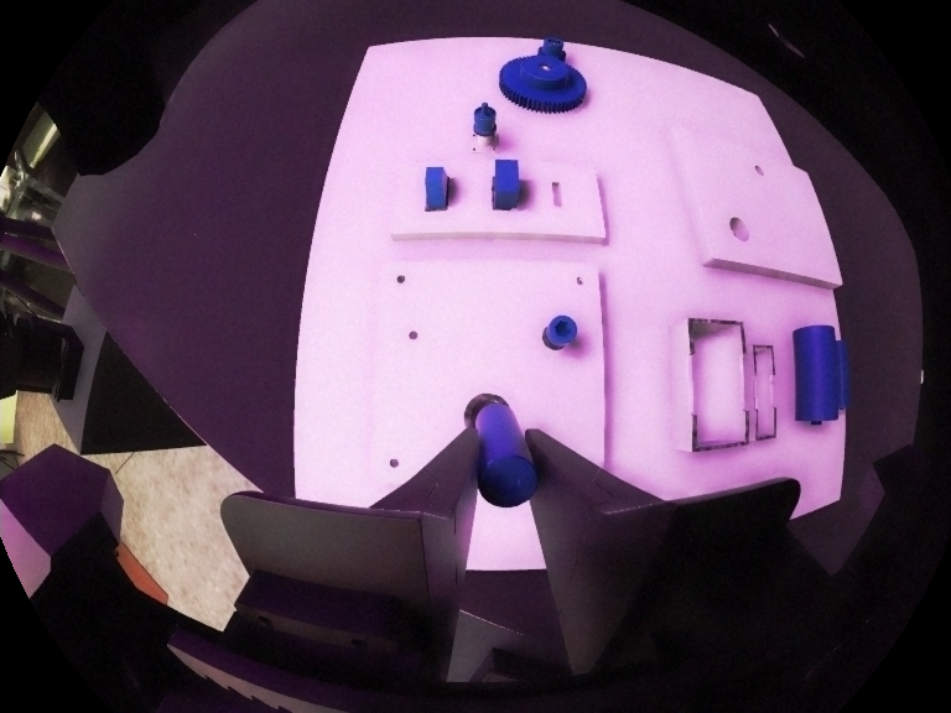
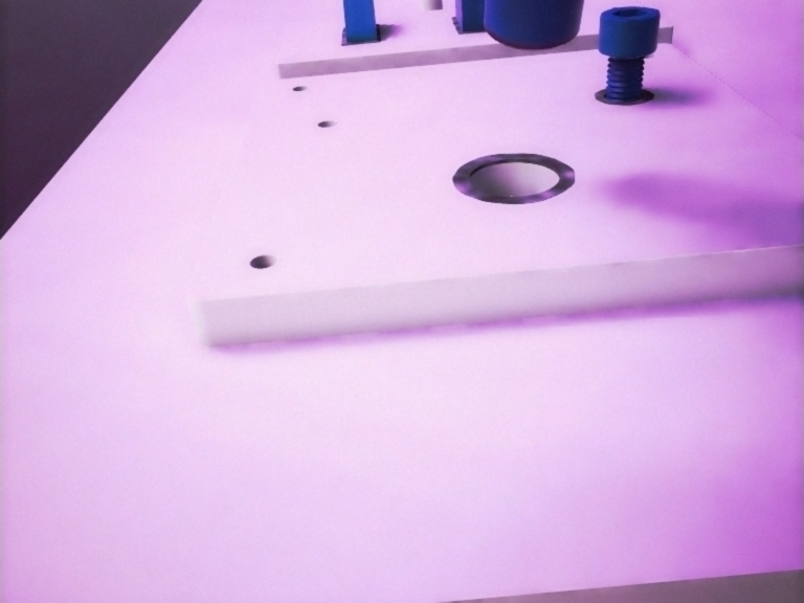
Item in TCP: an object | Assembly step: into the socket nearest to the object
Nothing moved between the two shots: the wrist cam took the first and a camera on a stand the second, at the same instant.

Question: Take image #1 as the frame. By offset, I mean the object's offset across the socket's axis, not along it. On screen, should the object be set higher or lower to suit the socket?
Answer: higher
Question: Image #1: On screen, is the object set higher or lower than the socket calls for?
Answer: lower
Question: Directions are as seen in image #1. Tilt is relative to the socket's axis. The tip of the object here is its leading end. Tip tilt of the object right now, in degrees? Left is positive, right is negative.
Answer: +2°
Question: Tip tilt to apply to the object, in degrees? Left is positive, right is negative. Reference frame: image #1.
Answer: -2°
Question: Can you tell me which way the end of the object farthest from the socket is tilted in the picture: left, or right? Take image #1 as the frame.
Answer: Right
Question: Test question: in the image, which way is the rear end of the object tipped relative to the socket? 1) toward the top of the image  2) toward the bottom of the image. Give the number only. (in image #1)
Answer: 2
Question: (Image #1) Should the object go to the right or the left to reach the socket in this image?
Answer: The left
